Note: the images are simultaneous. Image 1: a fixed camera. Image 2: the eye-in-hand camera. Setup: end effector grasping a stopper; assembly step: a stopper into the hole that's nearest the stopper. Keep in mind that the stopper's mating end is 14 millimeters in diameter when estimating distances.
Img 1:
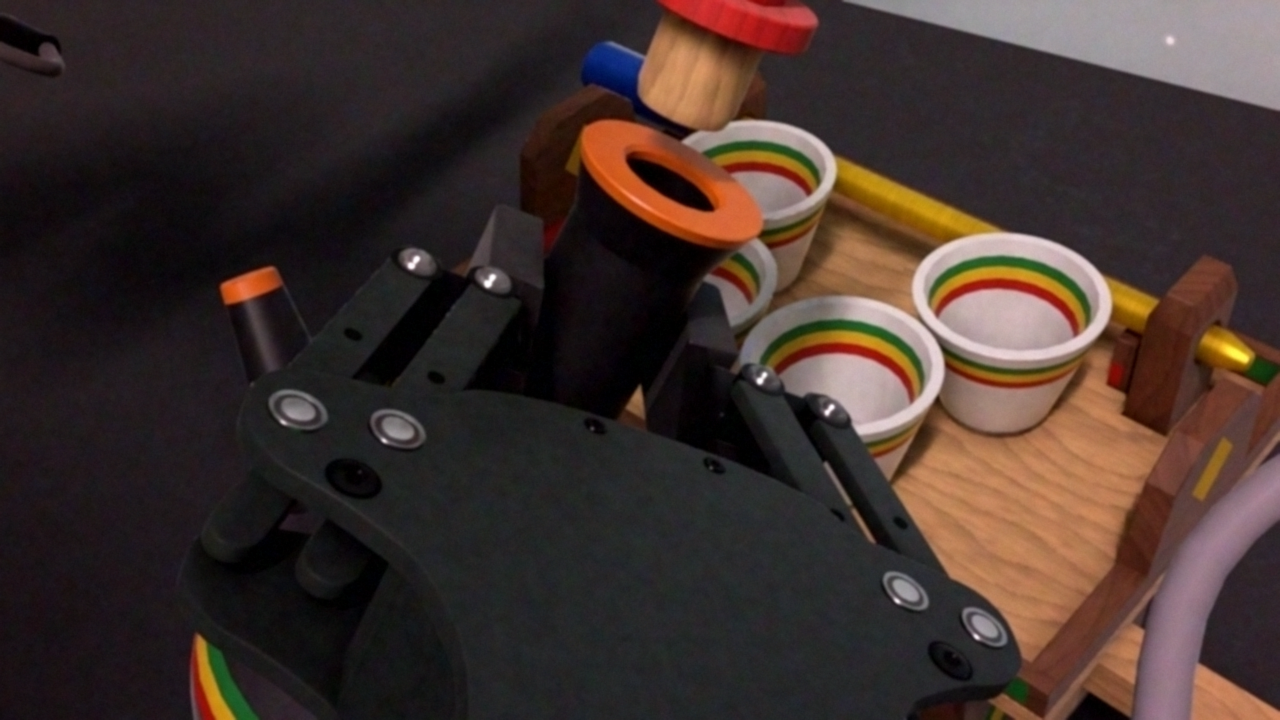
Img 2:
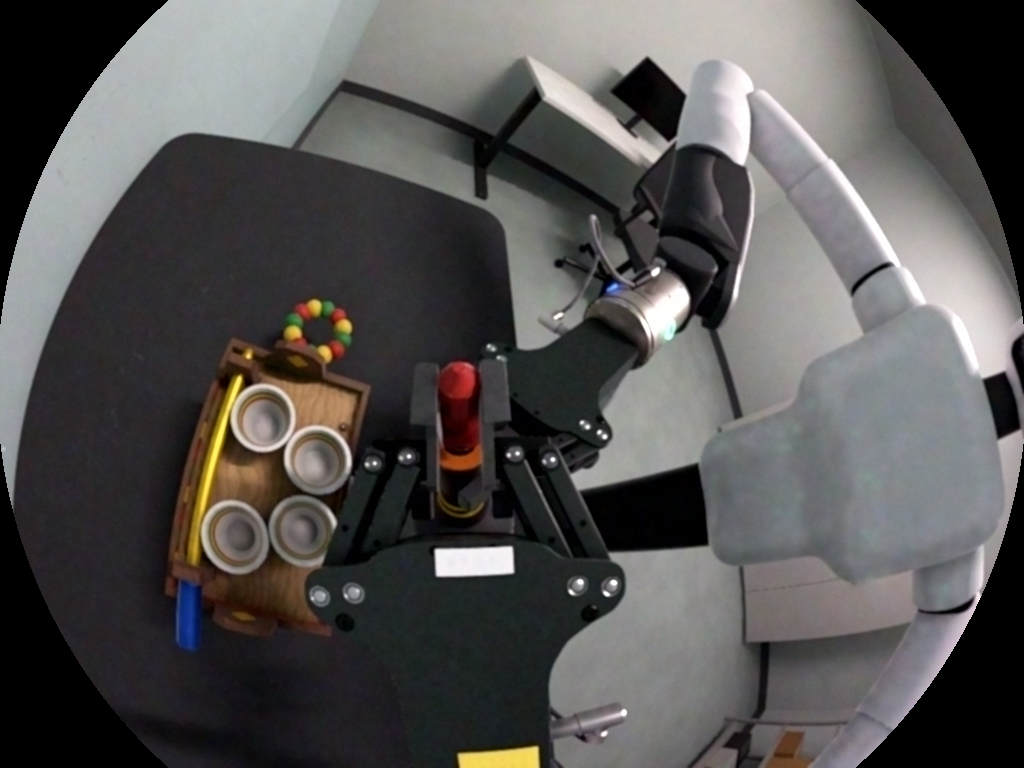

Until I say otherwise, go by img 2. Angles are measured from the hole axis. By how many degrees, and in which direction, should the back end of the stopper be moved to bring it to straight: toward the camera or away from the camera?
6.6°, away from the camera

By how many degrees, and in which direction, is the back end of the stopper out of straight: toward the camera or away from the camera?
6.6°, toward the camera

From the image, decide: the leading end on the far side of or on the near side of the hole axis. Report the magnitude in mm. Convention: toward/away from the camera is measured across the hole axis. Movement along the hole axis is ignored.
near side, 3.7 mm

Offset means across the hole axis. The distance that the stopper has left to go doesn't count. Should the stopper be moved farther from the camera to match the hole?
Yes
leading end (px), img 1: [680, 111]
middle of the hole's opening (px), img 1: [675, 177]
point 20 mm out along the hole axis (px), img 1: [746, 51]
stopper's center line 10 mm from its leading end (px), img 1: [709, 42]
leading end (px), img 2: [460, 437]
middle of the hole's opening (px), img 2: [458, 440]
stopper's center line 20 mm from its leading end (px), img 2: [459, 411]
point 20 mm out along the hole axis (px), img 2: [457, 412]
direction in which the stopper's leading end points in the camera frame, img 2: [-0.11, 0.57, 0.81]
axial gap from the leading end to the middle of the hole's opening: 8.3 mm
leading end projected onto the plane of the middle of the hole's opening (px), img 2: [460, 448]
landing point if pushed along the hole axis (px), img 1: [652, 162]
